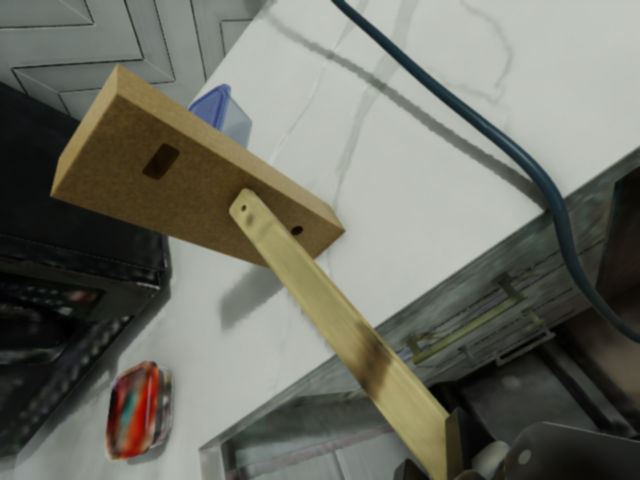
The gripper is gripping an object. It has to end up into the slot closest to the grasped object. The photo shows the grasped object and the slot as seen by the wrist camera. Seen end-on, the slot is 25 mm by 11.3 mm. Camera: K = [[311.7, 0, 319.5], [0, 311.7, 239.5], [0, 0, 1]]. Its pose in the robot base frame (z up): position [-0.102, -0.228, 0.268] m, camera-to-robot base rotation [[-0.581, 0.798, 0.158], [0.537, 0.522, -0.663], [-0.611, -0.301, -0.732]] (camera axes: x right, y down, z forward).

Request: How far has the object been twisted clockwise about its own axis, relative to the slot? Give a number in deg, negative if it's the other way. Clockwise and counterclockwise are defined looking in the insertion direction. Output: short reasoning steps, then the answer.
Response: Across its leading end, its midline runs from (232, 210) to (247, 189)
Matched to the slot, that would run from (232, 210) to (247, 189)
So it's rolled about 0°
So: 0

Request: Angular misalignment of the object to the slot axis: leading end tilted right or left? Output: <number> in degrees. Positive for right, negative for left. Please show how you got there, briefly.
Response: Leading end at (239, 200)
50 mm back along its center line: (272, 240)
If it were straight, that would be at (257, 249)
The difference has a component of 17.4 px right
At about 1.62 px/mm, that's 17.4 / 1.62 = 10.7 mm
Its back end leans asin(10.7 / 50) = 12° that way, so its leading end points left
So: -12

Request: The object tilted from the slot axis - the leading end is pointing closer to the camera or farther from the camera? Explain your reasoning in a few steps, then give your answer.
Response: Leading end at (239, 200)
50 mm back along its center line: (272, 240)
If it were straight, that would be at (257, 249)
The difference has a component of 2.5 px closer to the camera
At about 1.04 px/mm, that's 2.5 / 1.04 = 2.4 mm
Its back end leans asin(2.4 / 50) = 3° that way, so its leading end points farther from the camera
So: Farther

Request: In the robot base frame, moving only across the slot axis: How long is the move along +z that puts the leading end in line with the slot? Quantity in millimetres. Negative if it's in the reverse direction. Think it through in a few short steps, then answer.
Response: Move right ≈ 1.0 mm, along [-0.77, 0.19, -0.60]
Move farther from the camera ≈ 5.9 mm, along [0.59, -0.15, -0.80]
z: 1.0 × -0.6 + 5.9 × -0.8 = -5.3 mm
So: -5.3

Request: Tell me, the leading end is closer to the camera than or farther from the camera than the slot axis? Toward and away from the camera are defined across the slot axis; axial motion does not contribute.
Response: Closer

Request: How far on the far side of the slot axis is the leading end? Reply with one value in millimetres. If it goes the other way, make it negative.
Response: -5.9

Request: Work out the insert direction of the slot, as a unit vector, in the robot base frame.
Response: [-0.24, -0.97, 0.00]

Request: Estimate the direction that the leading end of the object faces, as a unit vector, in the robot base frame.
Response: [-0.04, -0.99, 0.09]
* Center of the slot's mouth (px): (242, 203)
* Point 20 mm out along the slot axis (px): (249, 221)
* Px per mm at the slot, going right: 1.4
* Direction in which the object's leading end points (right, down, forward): [-0.57, -0.58, 0.59]
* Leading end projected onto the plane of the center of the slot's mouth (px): (239, 197)
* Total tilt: 13 degrees
